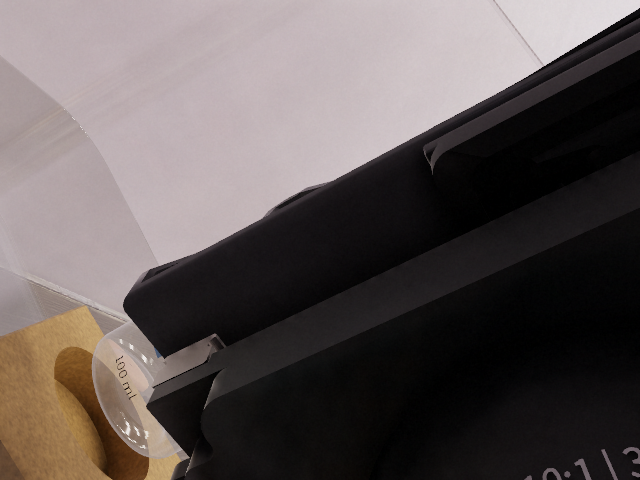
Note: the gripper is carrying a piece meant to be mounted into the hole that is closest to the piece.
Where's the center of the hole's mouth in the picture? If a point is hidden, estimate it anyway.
[104, 413]

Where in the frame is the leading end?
[133, 397]

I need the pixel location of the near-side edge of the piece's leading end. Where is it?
[100, 416]

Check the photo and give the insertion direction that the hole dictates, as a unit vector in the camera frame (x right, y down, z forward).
[-0.86, 0.51, 0.00]

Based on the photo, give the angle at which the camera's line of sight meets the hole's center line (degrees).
66.6°

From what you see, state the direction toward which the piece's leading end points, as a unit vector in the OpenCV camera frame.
[-0.86, 0.49, 0.13]

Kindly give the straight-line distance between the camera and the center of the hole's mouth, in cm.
19.3 cm

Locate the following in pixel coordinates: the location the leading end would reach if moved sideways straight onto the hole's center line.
[135, 395]

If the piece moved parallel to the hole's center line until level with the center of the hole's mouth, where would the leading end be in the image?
[102, 415]

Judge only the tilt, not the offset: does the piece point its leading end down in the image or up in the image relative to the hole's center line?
up

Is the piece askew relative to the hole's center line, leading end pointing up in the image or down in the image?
up

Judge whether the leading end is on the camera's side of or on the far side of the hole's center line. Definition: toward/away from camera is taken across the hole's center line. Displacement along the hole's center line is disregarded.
camera's side

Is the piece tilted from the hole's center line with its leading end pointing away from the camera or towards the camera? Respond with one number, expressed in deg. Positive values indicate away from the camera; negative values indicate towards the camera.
7.6

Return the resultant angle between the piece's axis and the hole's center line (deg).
7.8°
